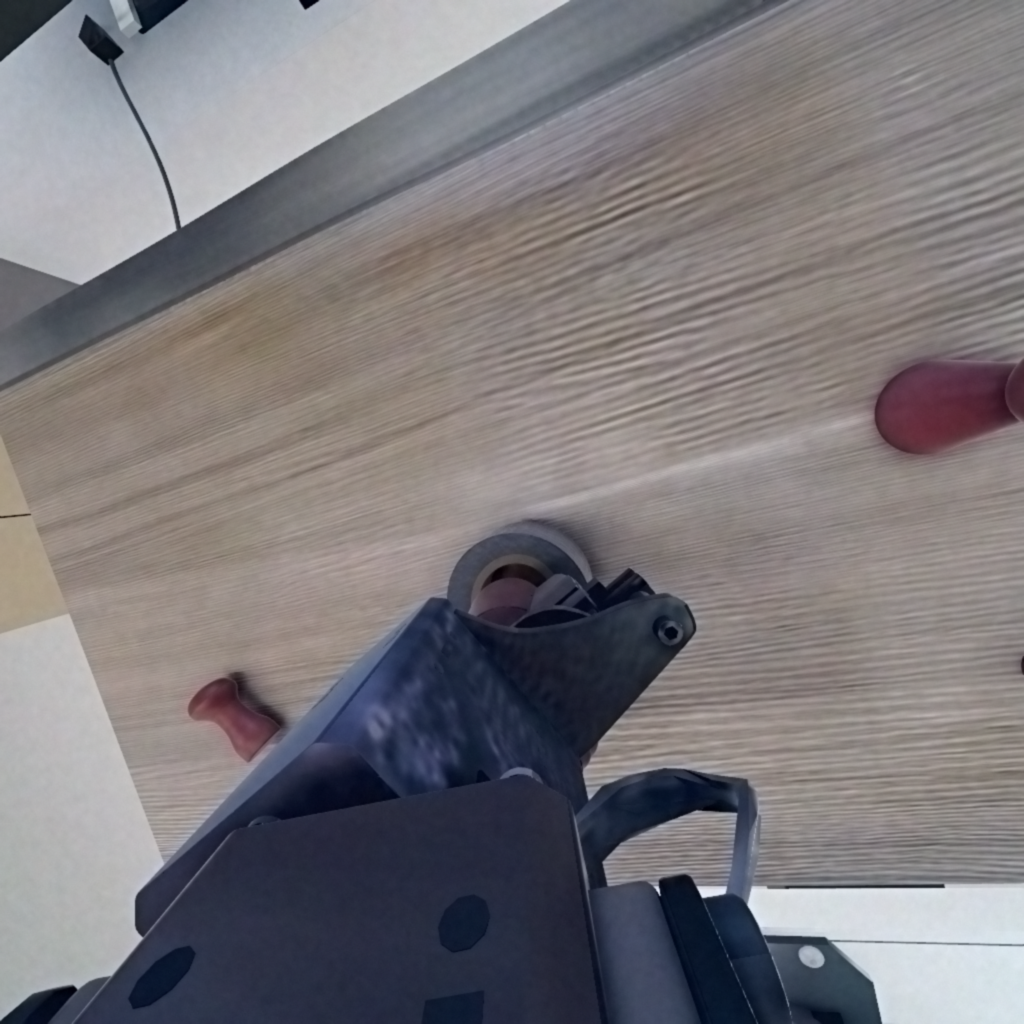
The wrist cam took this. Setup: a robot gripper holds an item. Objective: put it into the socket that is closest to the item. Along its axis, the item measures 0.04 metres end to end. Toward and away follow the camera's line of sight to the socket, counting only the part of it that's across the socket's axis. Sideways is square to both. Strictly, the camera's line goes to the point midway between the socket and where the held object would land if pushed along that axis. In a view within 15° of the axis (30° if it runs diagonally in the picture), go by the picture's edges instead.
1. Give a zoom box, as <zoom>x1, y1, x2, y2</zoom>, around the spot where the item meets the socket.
<zoom>400, 500, 600, 700</zoom>
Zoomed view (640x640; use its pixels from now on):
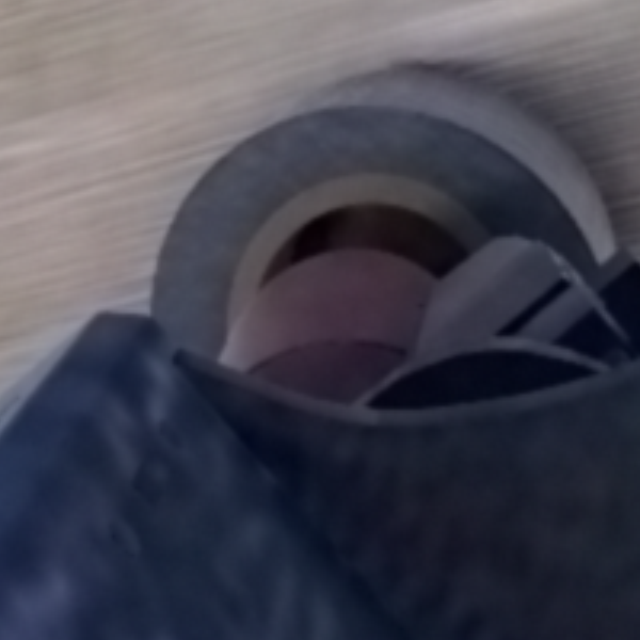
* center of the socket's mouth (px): (372, 340)
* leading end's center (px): (351, 396)
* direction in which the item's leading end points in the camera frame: [0.02, -0.06, 1.00]
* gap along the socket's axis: 15.0 mm
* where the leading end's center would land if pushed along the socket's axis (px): (373, 353)
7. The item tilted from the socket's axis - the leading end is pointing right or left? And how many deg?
8 degrees left
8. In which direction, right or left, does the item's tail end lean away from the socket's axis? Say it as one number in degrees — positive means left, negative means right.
-8
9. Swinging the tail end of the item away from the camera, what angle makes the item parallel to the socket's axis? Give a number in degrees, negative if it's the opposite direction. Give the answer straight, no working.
9
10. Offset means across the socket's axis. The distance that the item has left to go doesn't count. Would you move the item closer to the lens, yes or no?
Yes
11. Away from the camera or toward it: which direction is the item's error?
Away from the camera.
